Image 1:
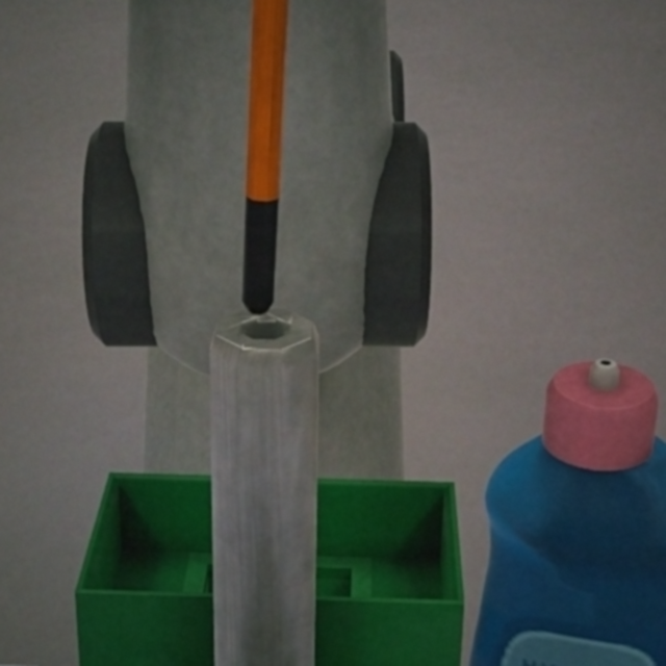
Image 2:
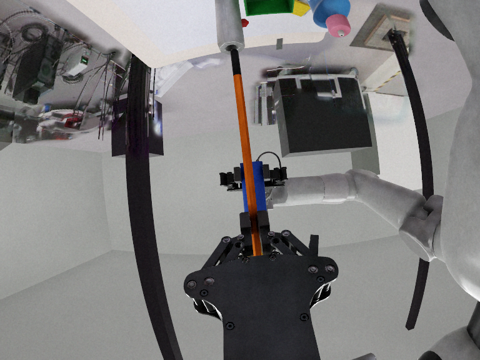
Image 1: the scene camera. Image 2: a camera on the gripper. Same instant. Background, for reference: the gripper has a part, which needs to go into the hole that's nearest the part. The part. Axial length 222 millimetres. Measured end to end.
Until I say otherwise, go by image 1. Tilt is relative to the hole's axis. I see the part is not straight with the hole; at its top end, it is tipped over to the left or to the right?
It is tipped to the right.

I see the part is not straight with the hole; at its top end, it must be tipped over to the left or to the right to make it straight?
It must be tipped to the left.

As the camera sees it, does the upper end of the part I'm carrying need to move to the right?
No

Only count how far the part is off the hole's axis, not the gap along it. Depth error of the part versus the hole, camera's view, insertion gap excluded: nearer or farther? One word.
farther

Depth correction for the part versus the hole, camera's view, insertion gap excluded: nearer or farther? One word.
nearer

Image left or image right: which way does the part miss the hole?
Image left
